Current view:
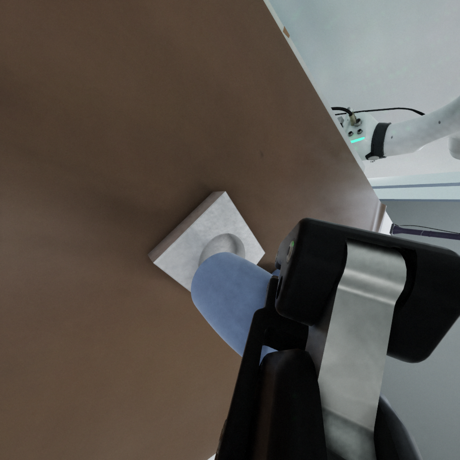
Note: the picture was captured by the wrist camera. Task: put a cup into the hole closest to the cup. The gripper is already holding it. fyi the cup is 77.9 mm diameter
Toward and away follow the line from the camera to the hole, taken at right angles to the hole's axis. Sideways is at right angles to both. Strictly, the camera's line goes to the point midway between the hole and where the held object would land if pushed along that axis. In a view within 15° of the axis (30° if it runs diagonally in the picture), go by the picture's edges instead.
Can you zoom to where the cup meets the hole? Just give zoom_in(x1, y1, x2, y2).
zoom_in(130, 200, 290, 360)
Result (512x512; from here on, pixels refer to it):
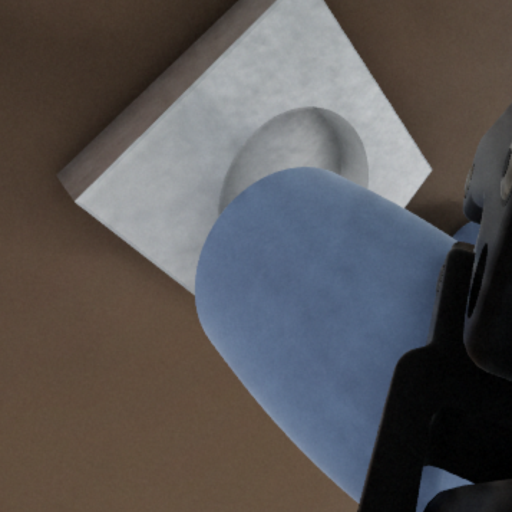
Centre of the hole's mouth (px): (301, 195)
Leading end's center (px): (293, 266)
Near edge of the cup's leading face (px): (215, 220)
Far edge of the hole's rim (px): (352, 232)
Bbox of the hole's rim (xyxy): [218, 106, 368, 282]
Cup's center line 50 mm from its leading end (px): (370, 328)
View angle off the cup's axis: 36°
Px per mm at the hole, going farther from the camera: 1.7
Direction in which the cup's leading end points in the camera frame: [-0.51, -0.09, 0.86]
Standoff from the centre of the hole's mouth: 30.2 mm
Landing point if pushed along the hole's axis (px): (254, 237)
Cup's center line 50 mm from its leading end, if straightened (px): (383, 334)
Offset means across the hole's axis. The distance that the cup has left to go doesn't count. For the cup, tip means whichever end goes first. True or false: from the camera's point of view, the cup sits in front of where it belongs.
True
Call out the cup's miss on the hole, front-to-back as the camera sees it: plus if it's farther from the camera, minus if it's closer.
-9.8 mm
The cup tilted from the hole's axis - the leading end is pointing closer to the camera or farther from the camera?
Farther
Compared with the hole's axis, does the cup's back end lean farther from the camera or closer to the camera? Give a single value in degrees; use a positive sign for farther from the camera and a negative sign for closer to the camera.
-7
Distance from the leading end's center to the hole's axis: 27.5 mm
